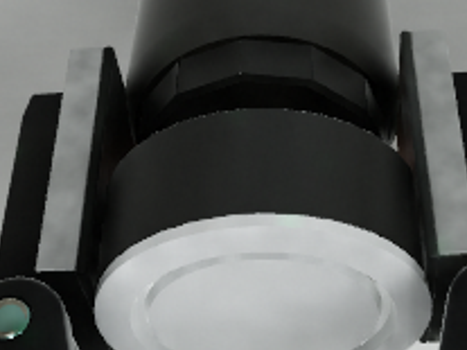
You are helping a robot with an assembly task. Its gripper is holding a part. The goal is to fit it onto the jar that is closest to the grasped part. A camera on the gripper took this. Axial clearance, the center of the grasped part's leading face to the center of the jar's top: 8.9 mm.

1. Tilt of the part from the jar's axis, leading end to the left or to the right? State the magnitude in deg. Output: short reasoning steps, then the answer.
Leading end at [262, 208]
10 mm back along its center line: [263, 273]
If it were straight, that would be at [262, 268]
The difference has a component of 1.3 px to the right
At about 7.94 px/mm, that's 1.3 / 7.94 = 0.2 mm
Its back end leans asin(0.2 / 10) = 1° that way, so its leading end points to the left
So: 1° left
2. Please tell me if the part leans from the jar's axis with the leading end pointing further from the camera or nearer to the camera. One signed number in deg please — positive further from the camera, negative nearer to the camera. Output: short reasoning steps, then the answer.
Leading end at [262, 208]
10 mm back along its center line: [263, 273]
If it were straight, that would be at [262, 268]
The difference has a component of 5.5 px further from the camera
At about 4.9 px/mm, that's 5.5 / 4.9 = 1.1 mm
Its back end leans asin(1.1 / 10) = 6° that way, so its leading end points nearer to the camera
So: -6
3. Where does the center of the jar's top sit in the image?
[262, 169]
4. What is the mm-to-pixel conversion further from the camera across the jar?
4.9
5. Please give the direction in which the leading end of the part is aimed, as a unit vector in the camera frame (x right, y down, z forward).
[-0.02, -0.79, 0.62]
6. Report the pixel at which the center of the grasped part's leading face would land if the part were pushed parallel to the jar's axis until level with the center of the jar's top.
[263, 160]
